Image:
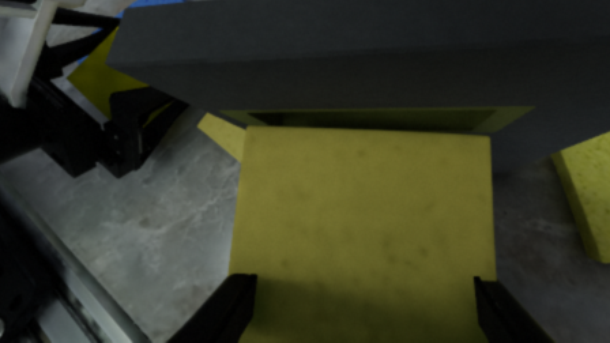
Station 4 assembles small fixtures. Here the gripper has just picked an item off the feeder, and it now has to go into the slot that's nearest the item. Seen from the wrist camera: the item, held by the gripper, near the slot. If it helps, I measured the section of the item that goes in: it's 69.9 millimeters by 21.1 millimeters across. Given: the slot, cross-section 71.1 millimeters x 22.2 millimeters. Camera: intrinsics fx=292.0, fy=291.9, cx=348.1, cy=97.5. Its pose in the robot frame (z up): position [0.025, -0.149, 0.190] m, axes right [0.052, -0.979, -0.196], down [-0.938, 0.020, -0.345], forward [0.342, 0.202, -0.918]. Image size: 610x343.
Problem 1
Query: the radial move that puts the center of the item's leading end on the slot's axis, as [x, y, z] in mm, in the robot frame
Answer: [0.0, -0.5, 2.6]
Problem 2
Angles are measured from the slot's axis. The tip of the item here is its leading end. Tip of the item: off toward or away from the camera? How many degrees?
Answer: Toward, 4°
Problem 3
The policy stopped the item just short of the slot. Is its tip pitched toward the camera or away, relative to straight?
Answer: Its tip is pitched toward the camera.
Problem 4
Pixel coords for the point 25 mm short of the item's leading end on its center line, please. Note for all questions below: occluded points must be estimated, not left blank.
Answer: (362, 218)
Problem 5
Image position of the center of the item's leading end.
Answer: (365, 134)
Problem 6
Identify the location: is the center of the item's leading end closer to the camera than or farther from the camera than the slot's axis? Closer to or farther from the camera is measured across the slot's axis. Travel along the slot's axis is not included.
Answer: Farther
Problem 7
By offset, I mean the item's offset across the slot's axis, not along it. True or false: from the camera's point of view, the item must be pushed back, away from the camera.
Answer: False
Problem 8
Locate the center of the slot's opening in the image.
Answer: (366, 122)
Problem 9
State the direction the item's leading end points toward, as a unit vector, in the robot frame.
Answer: [1.00, -0.01, 0.08]
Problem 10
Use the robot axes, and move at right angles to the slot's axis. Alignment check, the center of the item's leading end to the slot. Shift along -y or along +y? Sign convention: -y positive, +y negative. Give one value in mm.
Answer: +0.5
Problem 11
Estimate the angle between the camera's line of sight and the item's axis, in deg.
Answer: 81
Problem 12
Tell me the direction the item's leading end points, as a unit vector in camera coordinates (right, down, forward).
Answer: [0.04, -0.96, 0.27]
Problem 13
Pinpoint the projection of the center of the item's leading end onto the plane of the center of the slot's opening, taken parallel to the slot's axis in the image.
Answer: (365, 124)
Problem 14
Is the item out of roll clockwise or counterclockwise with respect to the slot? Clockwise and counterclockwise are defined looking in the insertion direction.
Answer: Clockwise
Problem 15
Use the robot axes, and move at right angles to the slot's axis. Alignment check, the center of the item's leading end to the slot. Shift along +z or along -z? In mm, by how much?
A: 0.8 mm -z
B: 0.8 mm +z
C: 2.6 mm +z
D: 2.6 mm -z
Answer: C
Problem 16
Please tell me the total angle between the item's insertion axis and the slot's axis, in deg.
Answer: 4
